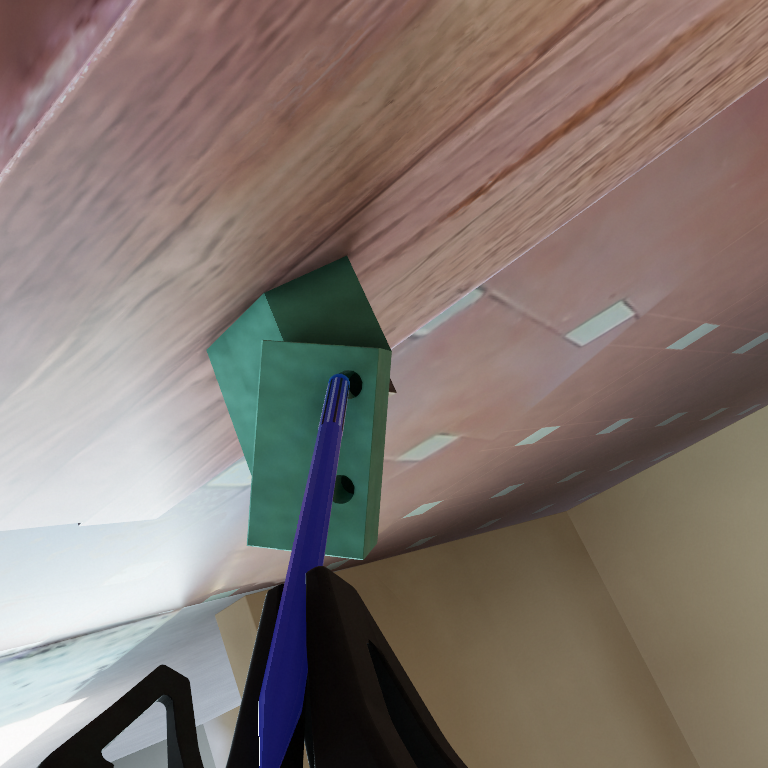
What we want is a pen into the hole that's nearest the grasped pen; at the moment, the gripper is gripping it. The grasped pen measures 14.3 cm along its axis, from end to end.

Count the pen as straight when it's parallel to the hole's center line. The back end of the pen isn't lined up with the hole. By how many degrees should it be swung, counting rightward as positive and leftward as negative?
-8.7°
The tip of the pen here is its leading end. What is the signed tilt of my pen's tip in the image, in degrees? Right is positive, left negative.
-8.7°
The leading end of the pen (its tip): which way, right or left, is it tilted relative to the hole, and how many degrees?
Left, 8.7°
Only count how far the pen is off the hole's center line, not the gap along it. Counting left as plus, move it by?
-2.0 mm
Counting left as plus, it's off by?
2.0 mm
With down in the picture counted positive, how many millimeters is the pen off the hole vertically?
-0.9 mm
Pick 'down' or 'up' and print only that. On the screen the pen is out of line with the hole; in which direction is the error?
up
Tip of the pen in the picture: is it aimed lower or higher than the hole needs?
higher
